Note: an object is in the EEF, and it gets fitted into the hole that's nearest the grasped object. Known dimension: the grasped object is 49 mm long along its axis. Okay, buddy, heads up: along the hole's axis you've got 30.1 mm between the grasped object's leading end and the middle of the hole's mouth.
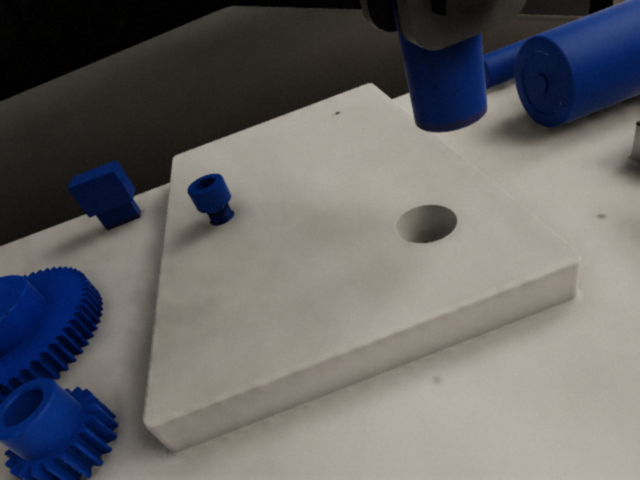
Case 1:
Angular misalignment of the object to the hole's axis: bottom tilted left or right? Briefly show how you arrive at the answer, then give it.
Bottom at (450,116)
10 mm back along its center line: (444,74)
If it were straight, that would be at (446,73)
The difference has a component of 1.4 px left
At about 4.83 px/mm, that's 1.4 / 4.83 = 0.3 mm
Its tail end leans asin(0.3 / 10) = 2° that way, so its bottom points right
Answer: Right
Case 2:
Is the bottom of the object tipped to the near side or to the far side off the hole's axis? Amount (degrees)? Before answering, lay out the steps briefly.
If it were straight, the object would be seen about 64° from end-on
It's seen about 65° from end-on
Its tail end leans 65 - 64 = 1° to the far side, so its bottom points to the near side
Answer: 1° to the near side
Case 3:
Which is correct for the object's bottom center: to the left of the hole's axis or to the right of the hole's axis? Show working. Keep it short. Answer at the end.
Bottom at (450,116), hole at (425,222)
Gap along the axis ≈ 30.1 mm
Pushed straight in, it lands at (461,217)
Its miss has a component of 36.2 px right
Scale that way ≈ 3.76 px/mm
Offset = 36.2 / 3.76 = 9.6 mm
Answer: Right
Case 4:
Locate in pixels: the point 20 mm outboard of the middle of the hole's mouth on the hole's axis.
(414,161)
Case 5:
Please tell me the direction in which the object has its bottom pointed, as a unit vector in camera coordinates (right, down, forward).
[0.30, 0.75, 0.58]
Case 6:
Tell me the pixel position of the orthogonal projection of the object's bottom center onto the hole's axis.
(408,124)
